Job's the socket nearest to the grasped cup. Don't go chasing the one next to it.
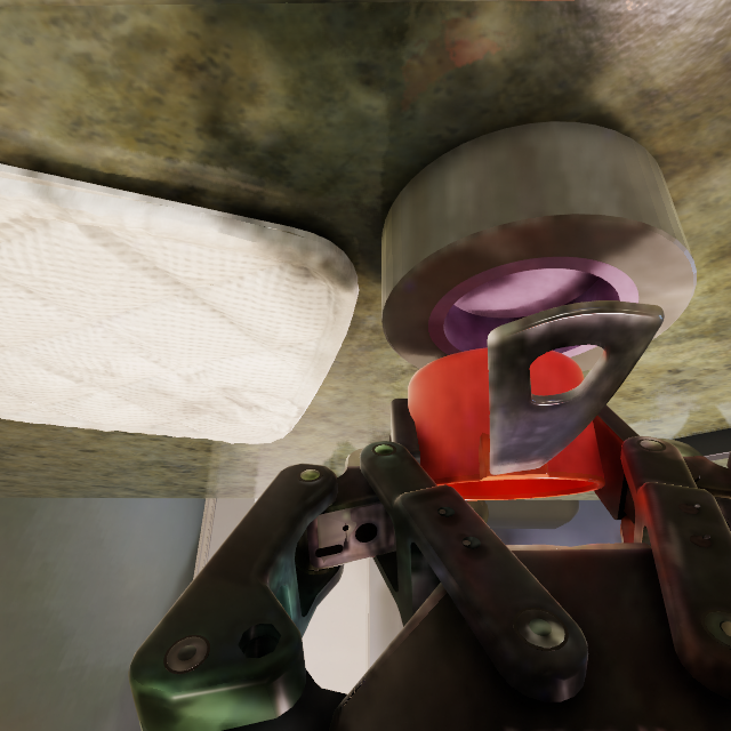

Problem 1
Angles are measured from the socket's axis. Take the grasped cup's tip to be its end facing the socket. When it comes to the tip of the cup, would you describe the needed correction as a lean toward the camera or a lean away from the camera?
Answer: Away
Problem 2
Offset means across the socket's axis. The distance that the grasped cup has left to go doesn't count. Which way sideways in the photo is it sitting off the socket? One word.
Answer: left
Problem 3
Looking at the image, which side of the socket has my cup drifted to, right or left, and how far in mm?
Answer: Left, 13 mm
